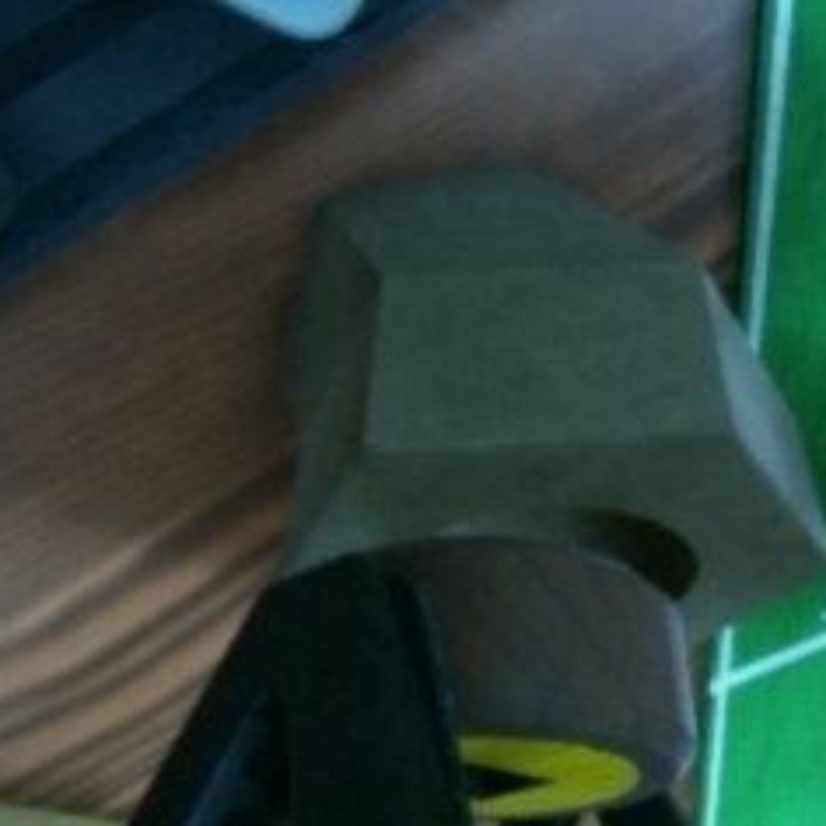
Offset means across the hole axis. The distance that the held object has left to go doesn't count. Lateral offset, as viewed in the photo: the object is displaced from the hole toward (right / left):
Left

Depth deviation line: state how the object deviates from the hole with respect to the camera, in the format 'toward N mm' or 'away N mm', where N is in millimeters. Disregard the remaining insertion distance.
toward 33.9 mm
